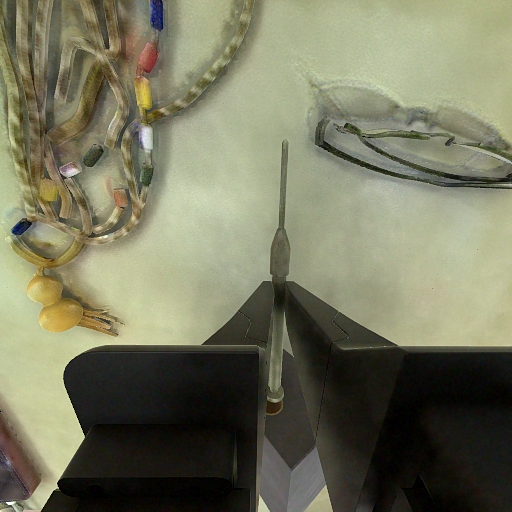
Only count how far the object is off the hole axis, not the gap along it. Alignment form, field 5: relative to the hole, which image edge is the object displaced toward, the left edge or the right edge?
Right edge
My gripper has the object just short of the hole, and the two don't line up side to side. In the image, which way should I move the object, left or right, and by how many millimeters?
Left, 1.6 mm
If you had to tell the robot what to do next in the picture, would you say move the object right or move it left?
I'd say move it left.
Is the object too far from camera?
No
